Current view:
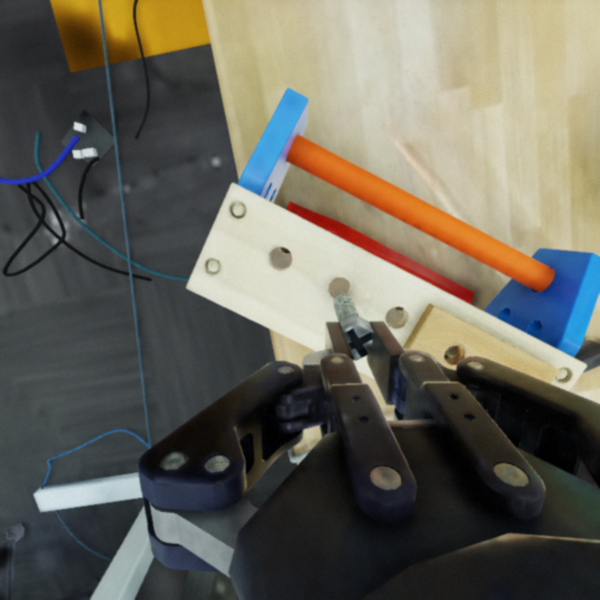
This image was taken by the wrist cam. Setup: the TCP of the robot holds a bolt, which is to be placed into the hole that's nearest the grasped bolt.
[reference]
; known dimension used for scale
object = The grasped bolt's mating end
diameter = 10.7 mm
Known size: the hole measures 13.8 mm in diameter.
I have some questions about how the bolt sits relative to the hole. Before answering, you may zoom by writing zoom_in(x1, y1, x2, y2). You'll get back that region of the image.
zoom_in(290, 250, 390, 350)
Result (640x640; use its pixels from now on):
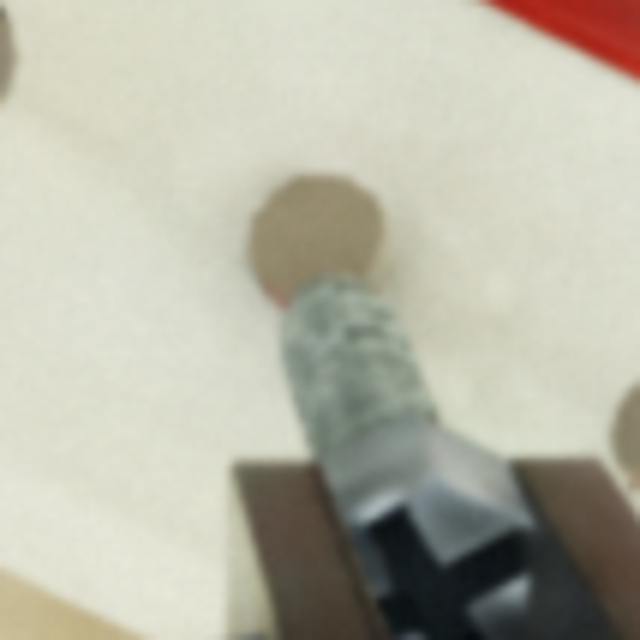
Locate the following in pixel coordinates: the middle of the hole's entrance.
(322, 248)
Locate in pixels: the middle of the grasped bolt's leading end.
(329, 305)
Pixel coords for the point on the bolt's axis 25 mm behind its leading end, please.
(371, 430)
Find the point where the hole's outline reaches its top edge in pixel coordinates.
(323, 174)
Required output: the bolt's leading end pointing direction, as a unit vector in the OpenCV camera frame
[-0.04, -0.41, 0.91]
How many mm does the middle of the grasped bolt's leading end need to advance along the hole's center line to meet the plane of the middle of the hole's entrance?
Unclear from nearly end-on: about 2 to 26 mm. A look from the side would settle it.
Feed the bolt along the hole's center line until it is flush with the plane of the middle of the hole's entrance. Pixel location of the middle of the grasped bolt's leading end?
(318, 283)
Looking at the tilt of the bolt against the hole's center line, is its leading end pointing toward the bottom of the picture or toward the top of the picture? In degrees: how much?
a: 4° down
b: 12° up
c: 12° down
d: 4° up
b
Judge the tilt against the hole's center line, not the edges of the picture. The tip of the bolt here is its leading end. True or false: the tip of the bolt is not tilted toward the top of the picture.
False
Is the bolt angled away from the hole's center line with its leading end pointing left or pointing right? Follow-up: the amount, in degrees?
left, 3°
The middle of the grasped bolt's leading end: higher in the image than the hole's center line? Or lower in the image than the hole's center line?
lower
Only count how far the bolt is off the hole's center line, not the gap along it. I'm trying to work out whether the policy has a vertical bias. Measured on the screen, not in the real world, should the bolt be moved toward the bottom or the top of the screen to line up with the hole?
Top
